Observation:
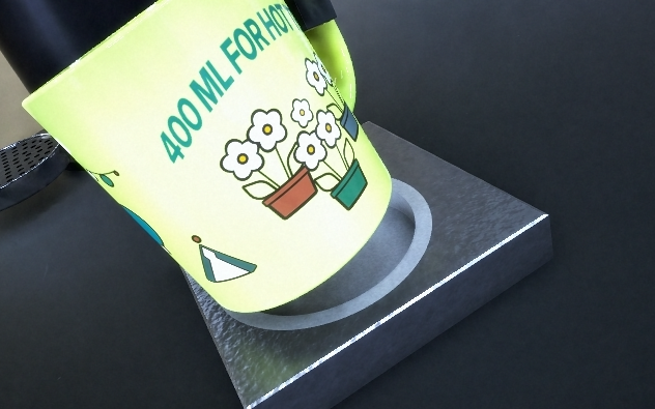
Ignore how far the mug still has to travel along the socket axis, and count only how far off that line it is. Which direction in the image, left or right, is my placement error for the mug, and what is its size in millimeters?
Left, 5.4 mm
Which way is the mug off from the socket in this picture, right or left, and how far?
Left, 5.4 mm
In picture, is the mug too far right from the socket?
No
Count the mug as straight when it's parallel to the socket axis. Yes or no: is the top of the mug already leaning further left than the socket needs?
yes
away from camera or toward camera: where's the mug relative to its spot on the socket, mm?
toward camera, 11.8 mm
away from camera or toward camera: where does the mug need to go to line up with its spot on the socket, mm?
away from camera, 11.8 mm
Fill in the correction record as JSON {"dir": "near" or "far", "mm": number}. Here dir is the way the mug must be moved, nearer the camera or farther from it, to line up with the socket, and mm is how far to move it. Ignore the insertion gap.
{"dir": "far", "mm": 11.8}
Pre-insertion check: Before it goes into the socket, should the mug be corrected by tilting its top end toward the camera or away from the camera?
Its top end should be tilted 6° toward the camera.
